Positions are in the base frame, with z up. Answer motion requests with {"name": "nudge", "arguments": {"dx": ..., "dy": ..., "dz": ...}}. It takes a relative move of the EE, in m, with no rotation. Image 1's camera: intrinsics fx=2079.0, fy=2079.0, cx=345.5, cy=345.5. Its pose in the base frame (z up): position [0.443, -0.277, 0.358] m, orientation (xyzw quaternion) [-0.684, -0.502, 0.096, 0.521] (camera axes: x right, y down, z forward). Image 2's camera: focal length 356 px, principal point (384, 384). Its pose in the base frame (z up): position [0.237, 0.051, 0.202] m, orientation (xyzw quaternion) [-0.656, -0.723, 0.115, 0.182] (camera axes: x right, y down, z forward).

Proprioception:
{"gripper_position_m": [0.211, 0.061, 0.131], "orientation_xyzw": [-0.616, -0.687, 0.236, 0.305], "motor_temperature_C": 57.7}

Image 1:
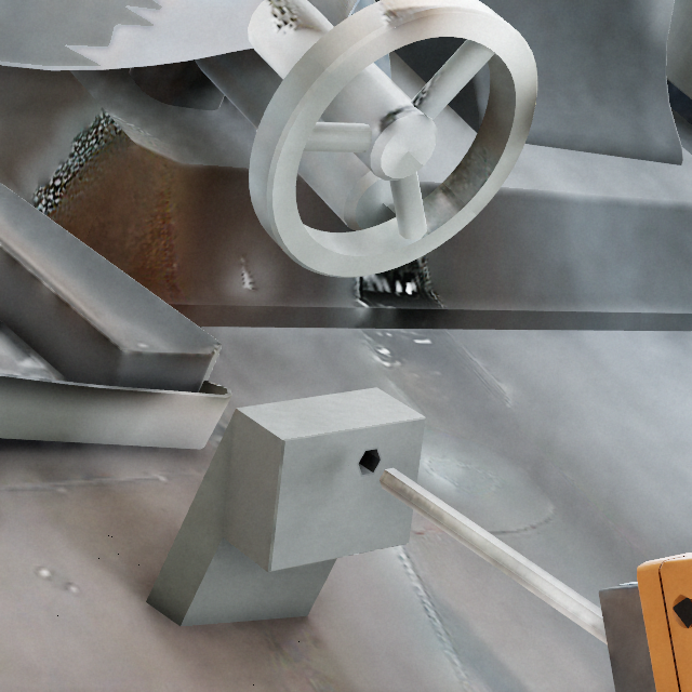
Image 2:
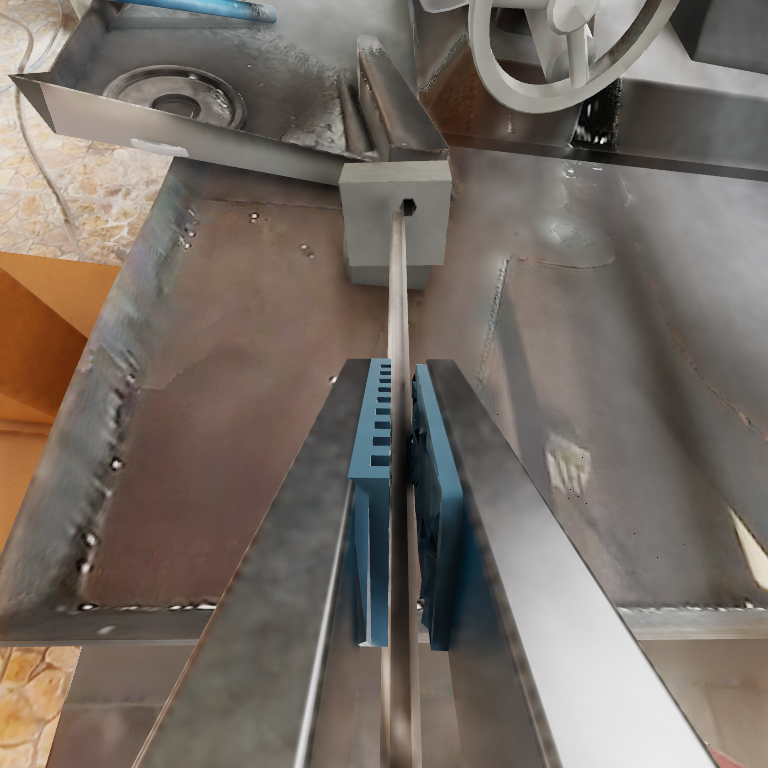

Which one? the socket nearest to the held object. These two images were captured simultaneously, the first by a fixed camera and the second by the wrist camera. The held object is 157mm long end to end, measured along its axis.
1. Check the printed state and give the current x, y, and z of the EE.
[0.211, 0.061, 0.131]
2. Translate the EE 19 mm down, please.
{"name": "nudge", "arguments": {"dx": 0.000, "dy": 0.000, "dz": -0.019}}
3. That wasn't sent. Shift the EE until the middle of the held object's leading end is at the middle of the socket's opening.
{"name": "nudge", "arguments": {"dx": -0.013, "dy": 0.004, "dz": -0.005}}
